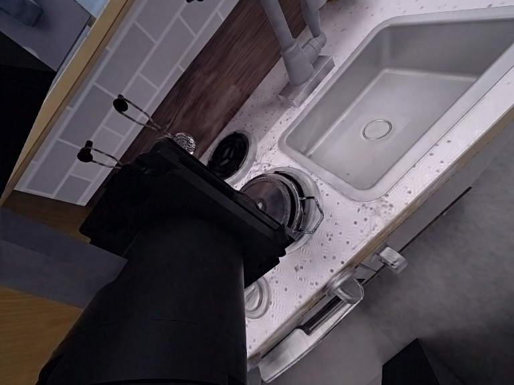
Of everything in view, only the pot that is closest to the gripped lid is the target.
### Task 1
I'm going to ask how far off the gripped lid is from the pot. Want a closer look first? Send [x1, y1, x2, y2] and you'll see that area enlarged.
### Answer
[180, 150, 330, 300]
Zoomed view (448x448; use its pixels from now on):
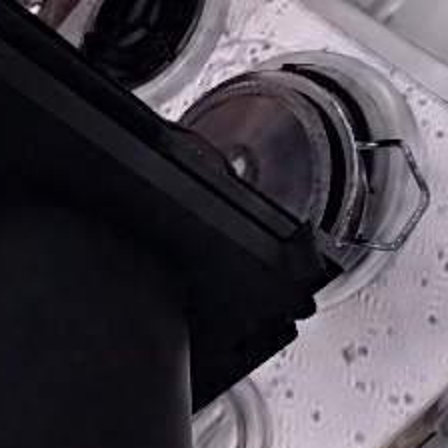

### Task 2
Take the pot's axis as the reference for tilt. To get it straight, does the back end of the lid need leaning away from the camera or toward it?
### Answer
Toward the camera

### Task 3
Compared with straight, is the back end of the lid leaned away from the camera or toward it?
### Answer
Away from the camera
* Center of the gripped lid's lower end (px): (225, 187)
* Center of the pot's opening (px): (237, 180)
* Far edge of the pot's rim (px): (164, 144)
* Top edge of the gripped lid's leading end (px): (277, 83)
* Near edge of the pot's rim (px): (336, 229)
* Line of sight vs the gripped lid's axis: 44°
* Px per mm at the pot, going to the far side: 1.9
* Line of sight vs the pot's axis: 38°
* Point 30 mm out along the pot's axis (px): (193, 157)
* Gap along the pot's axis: 6.4 mm
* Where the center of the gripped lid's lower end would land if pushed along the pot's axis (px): (234, 191)
